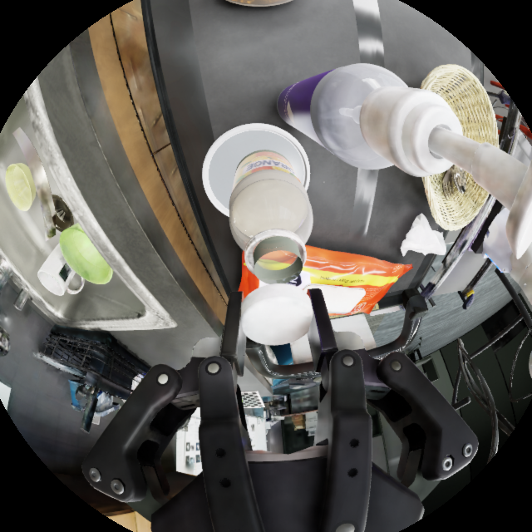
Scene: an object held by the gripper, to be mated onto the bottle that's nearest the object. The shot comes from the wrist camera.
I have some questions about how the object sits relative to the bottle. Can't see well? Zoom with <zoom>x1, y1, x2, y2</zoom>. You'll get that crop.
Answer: <zoom>170, 210, 350, 390</zoom>
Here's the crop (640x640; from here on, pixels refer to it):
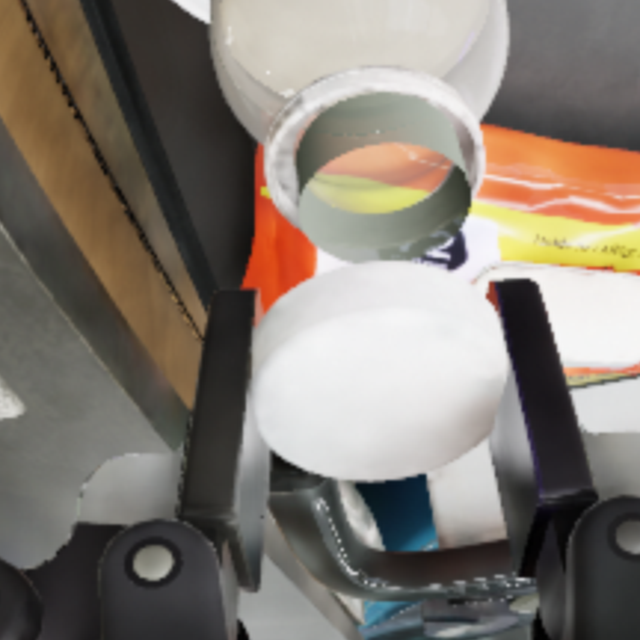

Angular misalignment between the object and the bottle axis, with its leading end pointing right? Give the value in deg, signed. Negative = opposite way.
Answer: -1

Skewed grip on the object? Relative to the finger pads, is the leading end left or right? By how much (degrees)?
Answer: Left, 3 degrees

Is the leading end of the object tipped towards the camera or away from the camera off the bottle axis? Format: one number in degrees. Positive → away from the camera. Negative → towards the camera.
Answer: +10

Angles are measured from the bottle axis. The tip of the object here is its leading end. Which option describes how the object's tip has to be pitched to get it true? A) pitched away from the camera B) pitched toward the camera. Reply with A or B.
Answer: B

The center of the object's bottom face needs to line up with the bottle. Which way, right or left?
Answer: Right

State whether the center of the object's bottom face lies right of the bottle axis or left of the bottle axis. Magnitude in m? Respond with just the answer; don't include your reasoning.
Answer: Left, 0.003 m

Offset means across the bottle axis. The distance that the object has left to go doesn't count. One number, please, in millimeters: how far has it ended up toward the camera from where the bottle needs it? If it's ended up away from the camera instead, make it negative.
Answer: -6 mm

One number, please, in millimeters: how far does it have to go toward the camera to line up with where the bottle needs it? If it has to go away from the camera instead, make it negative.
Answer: +6 mm
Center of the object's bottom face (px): [378, 358]
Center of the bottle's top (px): [375, 177]
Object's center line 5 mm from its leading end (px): [382, 386]
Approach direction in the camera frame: [-0.06, -0.71, 0.70]
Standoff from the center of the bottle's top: 0.029 m
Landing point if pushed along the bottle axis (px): [361, 206]
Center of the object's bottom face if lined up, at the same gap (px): [396, 330]
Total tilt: 10 degrees
